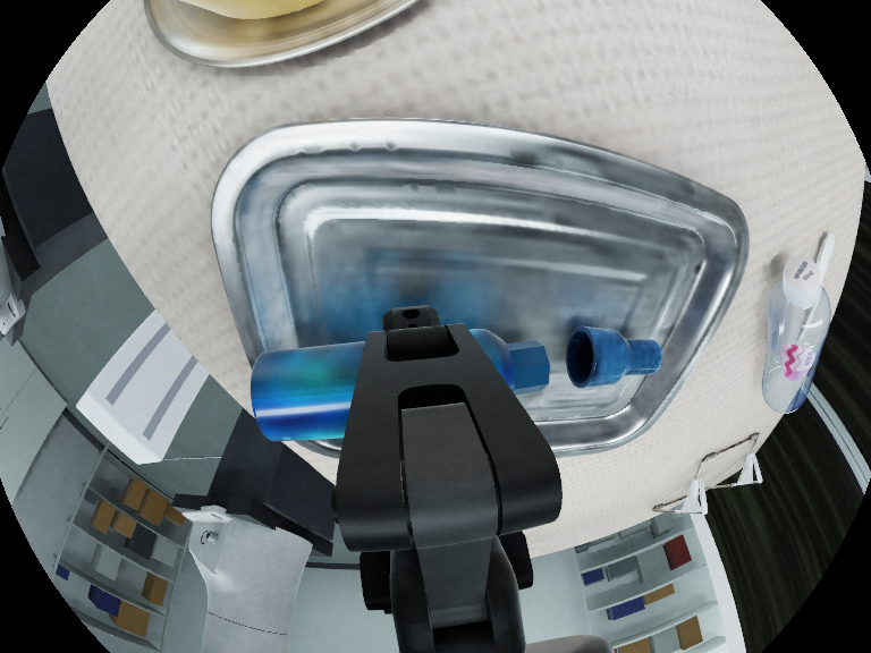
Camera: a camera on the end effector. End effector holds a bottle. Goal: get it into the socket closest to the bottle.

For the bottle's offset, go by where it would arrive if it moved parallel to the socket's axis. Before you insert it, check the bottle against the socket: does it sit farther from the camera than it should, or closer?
Farther
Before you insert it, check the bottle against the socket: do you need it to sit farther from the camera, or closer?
Closer
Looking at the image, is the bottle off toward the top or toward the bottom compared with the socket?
It's off toward the bottom of the image.
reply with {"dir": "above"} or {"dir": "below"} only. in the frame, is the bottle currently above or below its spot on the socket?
{"dir": "below"}
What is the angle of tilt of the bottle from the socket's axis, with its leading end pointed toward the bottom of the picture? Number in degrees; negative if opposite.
-9
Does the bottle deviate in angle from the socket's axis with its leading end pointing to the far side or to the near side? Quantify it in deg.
3 degrees to the far side
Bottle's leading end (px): (538,365)
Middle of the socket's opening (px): (579,357)
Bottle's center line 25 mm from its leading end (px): (487,373)
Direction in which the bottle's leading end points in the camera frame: [0.99, -0.11, 0.13]
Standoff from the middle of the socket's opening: 19 mm
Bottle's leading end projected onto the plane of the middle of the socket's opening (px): (575,365)
